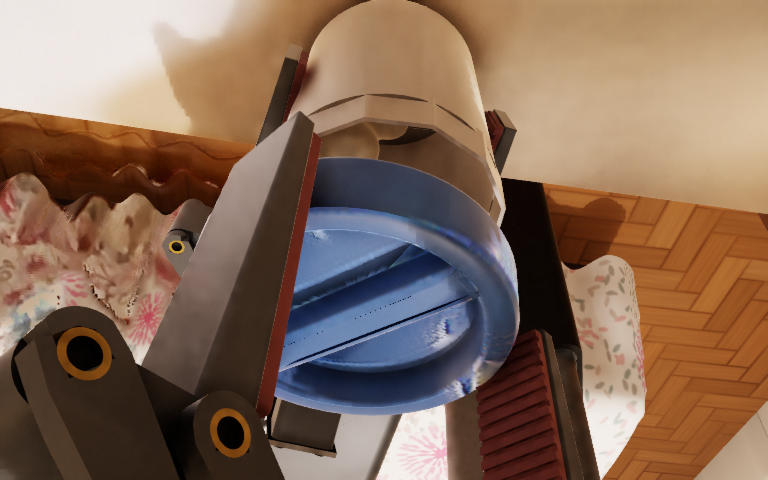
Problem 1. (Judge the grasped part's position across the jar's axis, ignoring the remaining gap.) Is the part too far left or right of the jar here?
left
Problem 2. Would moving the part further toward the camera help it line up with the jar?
No
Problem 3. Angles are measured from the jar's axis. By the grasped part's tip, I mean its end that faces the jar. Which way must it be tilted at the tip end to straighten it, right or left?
left
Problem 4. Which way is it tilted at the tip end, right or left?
right
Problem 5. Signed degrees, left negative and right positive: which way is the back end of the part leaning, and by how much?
-2°
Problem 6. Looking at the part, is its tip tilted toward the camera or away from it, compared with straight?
toward
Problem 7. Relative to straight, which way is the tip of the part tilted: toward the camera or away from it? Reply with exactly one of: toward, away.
toward
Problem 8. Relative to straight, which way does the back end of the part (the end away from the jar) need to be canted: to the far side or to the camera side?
Camera side
